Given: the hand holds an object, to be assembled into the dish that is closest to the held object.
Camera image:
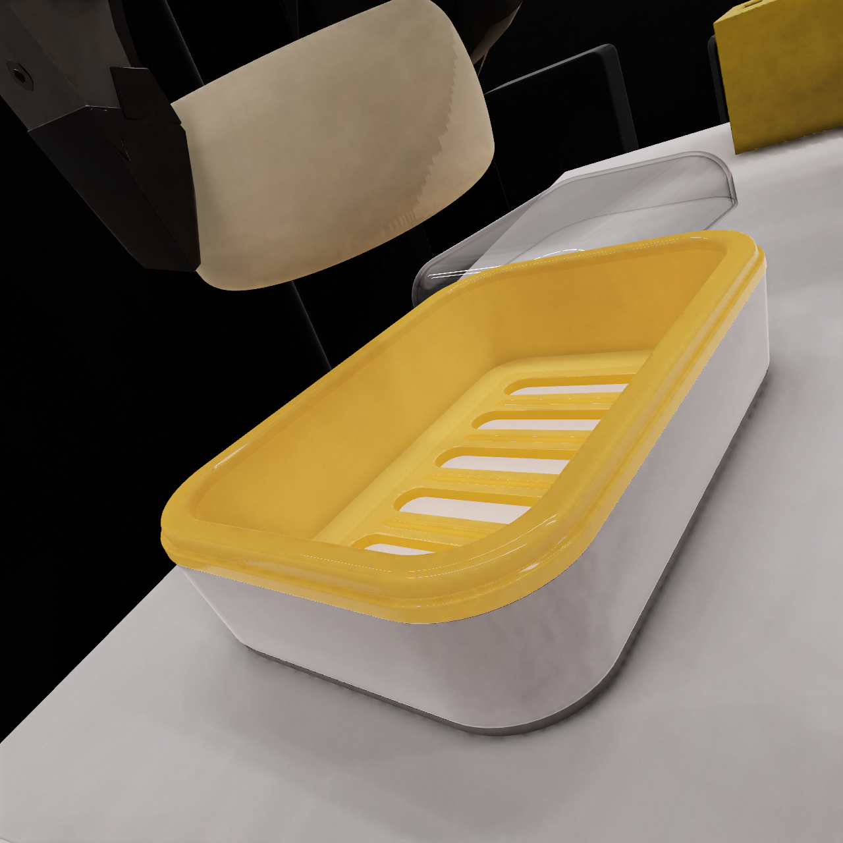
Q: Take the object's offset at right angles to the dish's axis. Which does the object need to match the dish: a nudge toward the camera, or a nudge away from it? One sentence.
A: It needs a nudge toward the camera.
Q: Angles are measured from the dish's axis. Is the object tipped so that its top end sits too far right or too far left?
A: left
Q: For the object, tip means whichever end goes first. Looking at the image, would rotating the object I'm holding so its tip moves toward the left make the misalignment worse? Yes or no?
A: No
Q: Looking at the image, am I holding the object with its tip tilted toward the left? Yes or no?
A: No
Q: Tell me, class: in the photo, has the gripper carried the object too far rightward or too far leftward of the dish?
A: It has carried it too far leftward.
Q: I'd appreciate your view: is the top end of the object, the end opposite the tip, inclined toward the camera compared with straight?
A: Yes
